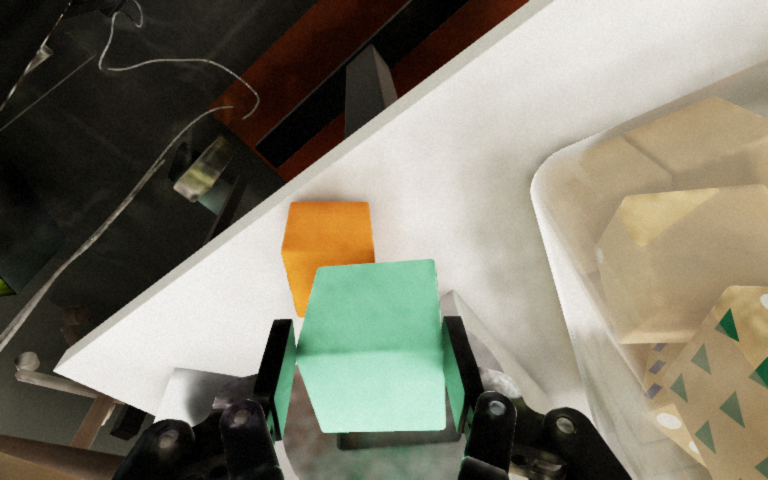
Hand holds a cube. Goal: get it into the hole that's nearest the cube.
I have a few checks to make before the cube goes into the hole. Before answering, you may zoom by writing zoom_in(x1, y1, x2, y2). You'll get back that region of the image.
zoom_in(270, 210, 540, 480)
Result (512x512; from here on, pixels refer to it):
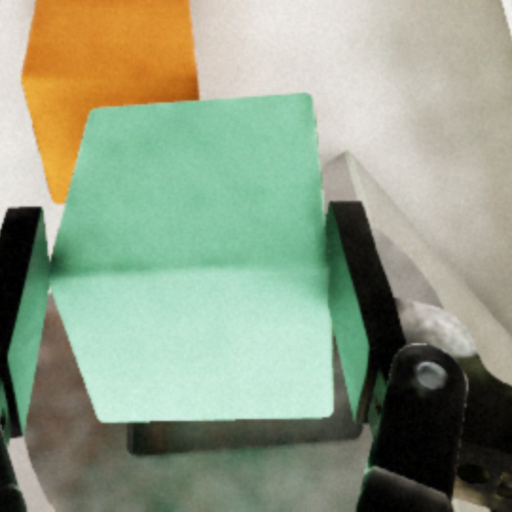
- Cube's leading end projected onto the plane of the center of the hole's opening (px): (222, 363)
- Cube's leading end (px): (218, 325)

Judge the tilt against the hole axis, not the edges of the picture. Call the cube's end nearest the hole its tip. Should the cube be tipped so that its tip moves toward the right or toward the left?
Its tip should move toward the left.

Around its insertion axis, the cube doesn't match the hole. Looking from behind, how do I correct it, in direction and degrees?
Counter-clockwise by 5.2°

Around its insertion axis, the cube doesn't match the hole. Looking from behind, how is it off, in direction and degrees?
Clockwise by 5.2°

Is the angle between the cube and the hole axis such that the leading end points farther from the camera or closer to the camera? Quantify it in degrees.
0.5° closer

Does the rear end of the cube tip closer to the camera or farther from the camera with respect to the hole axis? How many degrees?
0.5° farther
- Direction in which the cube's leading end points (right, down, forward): [0.14, 0.79, 0.60]
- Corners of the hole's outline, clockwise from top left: (134, 271), (329, 256), (365, 439), (124, 457)
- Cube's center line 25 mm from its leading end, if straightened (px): (211, 269)
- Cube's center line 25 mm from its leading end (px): (204, 269)

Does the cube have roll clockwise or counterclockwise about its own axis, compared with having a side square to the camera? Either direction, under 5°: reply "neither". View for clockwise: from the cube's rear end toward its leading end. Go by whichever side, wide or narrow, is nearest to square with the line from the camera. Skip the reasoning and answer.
Clockwise

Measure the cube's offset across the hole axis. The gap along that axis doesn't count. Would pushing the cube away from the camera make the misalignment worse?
No
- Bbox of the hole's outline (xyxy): [124, 256, 365, 457]
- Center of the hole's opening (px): (237, 346)
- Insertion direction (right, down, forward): [0.06, 0.79, 0.61]
